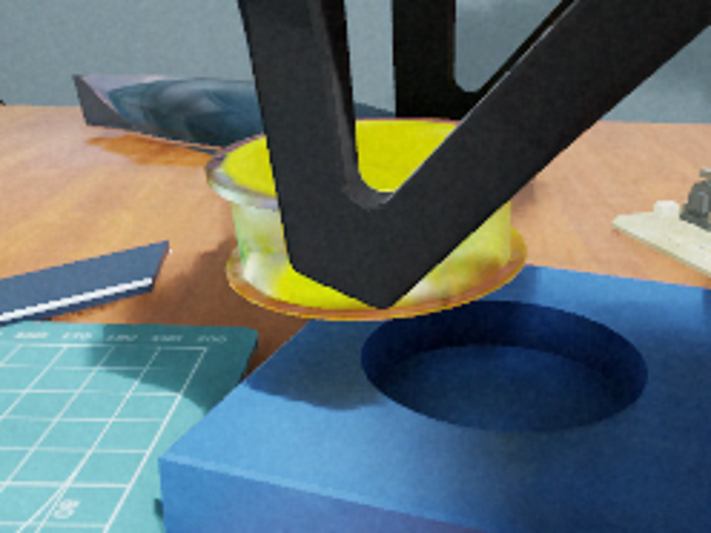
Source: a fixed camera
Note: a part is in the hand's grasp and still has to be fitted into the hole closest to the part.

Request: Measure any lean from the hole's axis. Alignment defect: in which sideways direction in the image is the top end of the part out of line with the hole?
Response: Left

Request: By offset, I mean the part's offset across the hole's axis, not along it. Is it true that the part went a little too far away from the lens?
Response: No

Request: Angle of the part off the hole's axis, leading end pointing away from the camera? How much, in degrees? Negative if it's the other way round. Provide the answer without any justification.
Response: 3

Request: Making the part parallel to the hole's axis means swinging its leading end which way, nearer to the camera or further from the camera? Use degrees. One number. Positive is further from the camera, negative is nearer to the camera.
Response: -3

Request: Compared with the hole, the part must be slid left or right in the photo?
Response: Right

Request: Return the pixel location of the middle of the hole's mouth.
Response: x=502, y=355

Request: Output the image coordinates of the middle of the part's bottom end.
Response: x=377, y=252

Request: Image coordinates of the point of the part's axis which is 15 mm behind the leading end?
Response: x=371, y=164

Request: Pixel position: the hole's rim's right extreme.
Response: x=645, y=361

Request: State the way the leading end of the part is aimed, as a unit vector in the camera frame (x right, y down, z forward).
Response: [0.04, 0.92, 0.39]

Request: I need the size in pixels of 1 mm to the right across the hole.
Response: 5.6

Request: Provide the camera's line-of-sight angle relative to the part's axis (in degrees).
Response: 68°

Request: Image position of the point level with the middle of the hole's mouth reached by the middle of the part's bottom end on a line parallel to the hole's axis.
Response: x=377, y=367

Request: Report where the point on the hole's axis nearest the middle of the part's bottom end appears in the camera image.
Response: x=510, y=244

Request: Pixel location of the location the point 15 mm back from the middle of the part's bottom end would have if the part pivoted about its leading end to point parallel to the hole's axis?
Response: x=378, y=163
